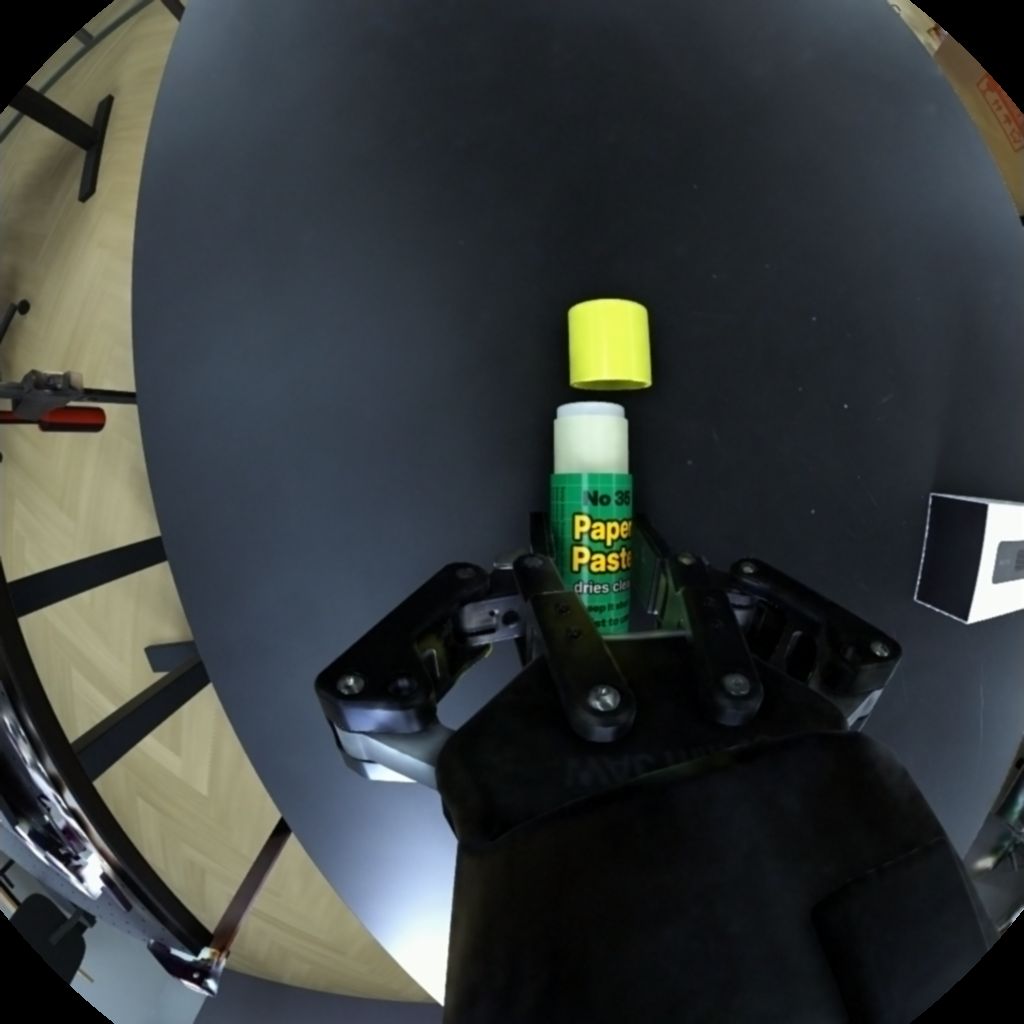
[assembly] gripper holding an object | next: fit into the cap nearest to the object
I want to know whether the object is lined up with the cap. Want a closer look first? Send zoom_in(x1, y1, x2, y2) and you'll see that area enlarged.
zoom_in(450, 330, 800, 680)
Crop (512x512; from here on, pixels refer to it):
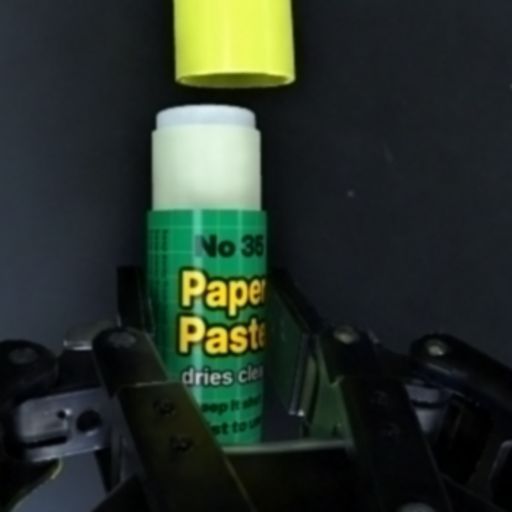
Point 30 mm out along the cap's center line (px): [237, 197]
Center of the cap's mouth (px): [235, 80]

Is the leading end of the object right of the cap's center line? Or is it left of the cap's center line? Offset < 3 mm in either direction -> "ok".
Left

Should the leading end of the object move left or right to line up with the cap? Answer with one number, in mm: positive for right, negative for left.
+7.7
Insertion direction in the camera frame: [-0.02, -0.99, -0.14]
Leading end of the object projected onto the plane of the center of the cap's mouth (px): [204, 79]
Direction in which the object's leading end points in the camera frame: [0.00, -1.00, -0.05]

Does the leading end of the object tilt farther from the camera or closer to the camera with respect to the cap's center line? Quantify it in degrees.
5 degrees farther

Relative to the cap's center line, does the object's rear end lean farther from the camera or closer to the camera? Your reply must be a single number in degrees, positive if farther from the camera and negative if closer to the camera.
-5
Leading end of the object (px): [205, 113]
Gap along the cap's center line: 8.7 mm

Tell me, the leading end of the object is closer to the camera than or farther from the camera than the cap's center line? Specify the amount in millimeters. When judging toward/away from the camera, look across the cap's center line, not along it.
Can't tell exactly from this view: somewhere between 9.0 mm closer and 2.0 mm farther. A closer look or another angle would help.
